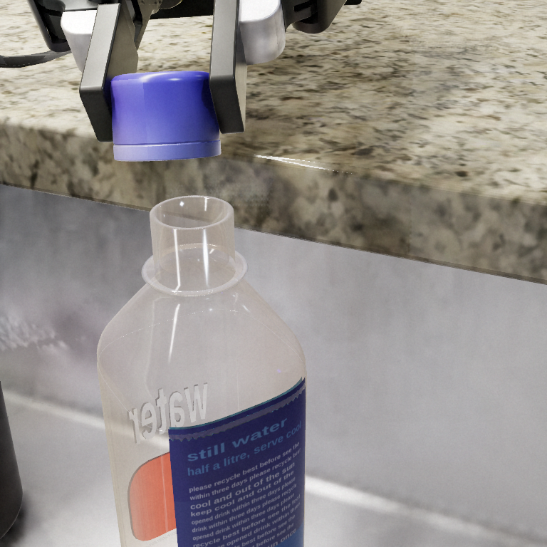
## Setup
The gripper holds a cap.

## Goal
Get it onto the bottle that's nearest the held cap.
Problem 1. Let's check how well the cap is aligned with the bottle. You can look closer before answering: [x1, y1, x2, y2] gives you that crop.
[10, 60, 230, 280]
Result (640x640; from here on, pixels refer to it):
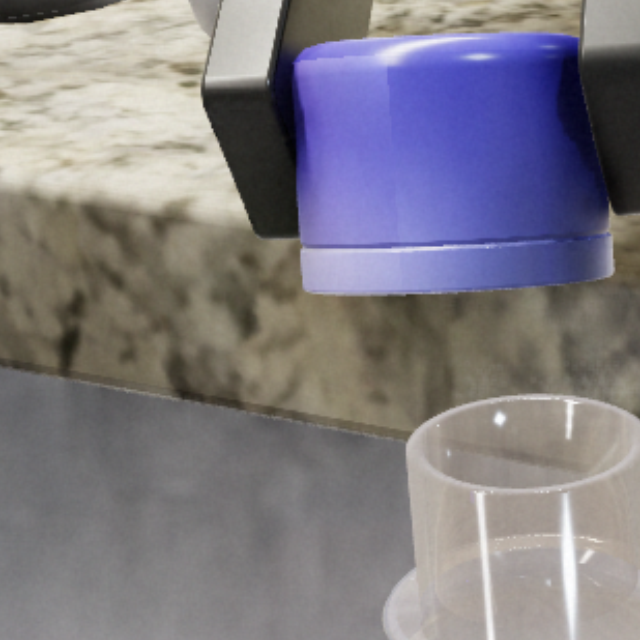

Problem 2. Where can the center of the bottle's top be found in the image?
(529, 443)

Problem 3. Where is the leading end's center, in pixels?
(460, 282)

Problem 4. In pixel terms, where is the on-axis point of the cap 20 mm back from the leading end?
(445, 76)

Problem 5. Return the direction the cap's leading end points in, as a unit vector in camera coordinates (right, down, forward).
[0.04, 0.98, 0.20]

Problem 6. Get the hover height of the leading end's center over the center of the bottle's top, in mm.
18.1 mm

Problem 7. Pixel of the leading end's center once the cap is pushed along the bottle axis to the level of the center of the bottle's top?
(471, 449)

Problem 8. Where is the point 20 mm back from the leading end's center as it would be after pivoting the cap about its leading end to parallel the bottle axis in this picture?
(445, 84)

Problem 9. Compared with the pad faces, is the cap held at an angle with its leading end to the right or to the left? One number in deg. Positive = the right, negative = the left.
-1

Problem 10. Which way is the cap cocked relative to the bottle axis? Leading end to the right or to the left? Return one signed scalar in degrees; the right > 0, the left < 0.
0

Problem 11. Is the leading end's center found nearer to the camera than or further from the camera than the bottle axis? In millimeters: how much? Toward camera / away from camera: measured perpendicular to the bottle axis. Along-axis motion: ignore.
nearer, 0.7 mm

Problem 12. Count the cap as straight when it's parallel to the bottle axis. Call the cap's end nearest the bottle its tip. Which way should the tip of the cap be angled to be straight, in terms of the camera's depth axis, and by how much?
Away from the camera, 17°

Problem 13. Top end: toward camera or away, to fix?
toward
